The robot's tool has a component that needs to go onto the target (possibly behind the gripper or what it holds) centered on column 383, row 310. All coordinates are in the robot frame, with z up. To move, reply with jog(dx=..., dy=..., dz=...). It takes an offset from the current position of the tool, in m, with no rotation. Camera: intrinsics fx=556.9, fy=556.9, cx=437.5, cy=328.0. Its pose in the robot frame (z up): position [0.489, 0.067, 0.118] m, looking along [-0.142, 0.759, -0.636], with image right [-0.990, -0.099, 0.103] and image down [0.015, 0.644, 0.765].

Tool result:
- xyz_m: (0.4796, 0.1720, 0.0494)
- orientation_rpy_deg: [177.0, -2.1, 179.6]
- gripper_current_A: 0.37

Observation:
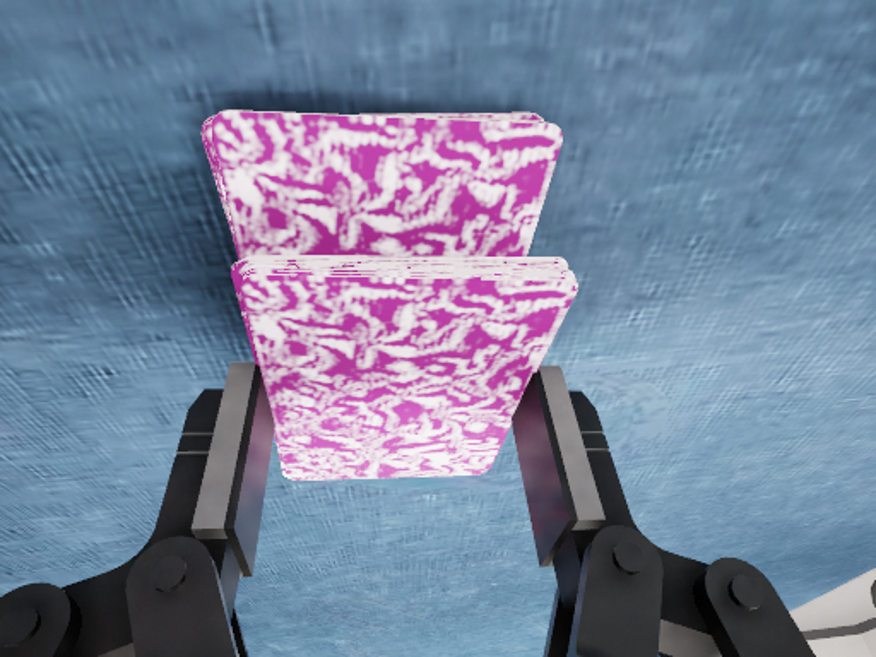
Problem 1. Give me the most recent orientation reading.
[177.0, -2.1, 179.6]
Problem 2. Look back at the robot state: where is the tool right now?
(0.4796, 0.1720, 0.0494)
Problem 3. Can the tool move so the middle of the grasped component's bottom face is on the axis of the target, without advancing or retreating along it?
jog(dx=0.0036, dy=-0.0162, dz=0.0000)
